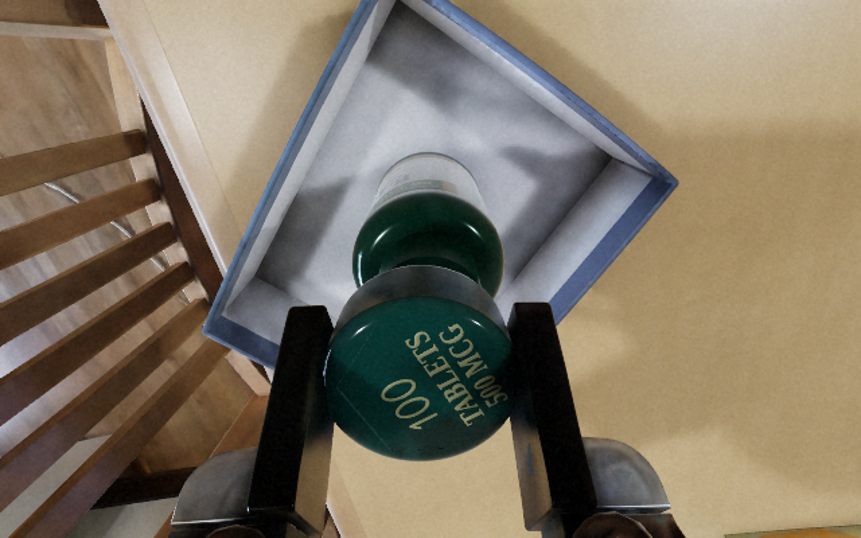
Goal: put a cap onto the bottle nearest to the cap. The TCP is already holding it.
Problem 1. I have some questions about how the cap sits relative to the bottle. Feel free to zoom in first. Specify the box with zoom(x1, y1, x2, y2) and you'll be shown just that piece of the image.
zoom(260, 140, 570, 450)
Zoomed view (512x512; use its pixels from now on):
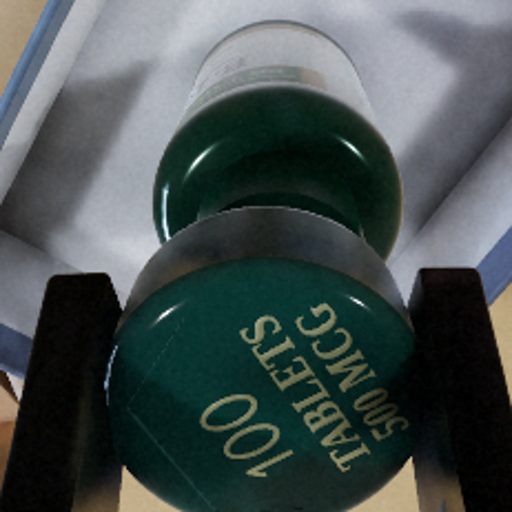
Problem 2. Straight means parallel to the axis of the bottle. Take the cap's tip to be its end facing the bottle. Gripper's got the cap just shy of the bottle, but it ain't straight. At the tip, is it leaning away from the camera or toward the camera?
Away
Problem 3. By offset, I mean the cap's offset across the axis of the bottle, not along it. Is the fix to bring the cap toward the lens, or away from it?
Away from the lens, 1.9 mm.
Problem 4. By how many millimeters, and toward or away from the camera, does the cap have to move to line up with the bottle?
1.9 mm away from the camera.
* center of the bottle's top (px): (278,276)
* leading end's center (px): (265,332)
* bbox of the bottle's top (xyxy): [185, 192, 370, 353]
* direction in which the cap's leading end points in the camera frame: [-0.02, -0.39, 0.92]
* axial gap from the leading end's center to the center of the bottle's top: 19.0 mm
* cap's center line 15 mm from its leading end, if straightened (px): (264,403)
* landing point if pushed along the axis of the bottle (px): (267,267)
